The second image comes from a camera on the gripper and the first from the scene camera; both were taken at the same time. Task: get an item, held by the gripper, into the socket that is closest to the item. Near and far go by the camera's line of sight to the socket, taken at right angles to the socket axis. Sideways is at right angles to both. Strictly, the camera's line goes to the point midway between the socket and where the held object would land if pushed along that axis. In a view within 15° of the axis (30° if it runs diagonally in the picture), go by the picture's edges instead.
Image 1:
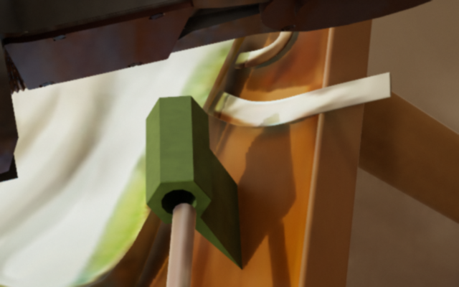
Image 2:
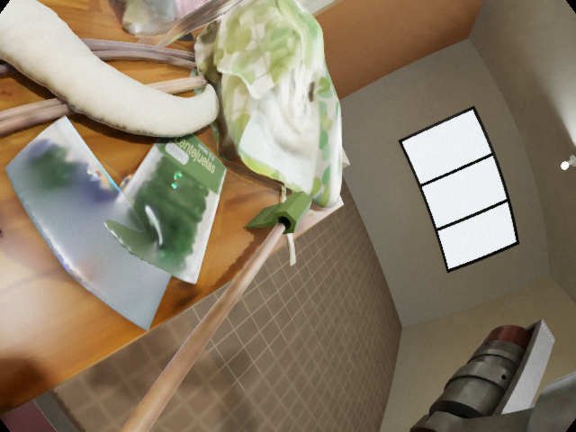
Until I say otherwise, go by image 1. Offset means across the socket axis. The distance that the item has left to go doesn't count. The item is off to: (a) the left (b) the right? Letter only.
b

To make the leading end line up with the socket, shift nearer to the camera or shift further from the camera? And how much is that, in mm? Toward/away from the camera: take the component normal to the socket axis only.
1 mm nearer

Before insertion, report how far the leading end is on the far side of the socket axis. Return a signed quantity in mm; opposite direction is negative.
1

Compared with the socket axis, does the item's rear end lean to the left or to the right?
Left

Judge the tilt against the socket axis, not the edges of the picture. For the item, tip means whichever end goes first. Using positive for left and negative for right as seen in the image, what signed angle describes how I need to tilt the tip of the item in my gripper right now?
4°

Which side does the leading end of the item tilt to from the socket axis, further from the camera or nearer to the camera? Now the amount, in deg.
4° further

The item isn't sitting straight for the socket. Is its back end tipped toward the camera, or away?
Toward

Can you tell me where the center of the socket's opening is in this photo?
x=178, y=202

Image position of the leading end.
x=184, y=211

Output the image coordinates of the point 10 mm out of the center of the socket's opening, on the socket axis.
x=179, y=220

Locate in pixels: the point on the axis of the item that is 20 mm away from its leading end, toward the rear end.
x=181, y=245

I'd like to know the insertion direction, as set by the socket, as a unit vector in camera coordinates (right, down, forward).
[-0.04, -0.66, 0.75]

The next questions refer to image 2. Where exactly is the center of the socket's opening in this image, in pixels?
x=283, y=223

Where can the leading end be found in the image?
x=280, y=227

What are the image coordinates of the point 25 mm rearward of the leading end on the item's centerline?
x=271, y=240

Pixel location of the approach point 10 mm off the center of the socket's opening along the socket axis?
x=279, y=228

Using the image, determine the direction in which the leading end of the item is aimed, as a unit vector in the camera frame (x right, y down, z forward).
[0.27, -0.39, 0.88]

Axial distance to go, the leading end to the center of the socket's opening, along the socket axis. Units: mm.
4 mm

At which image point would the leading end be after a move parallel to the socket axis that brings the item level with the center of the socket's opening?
x=282, y=224

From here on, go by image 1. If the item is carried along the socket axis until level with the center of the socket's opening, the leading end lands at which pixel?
x=184, y=203
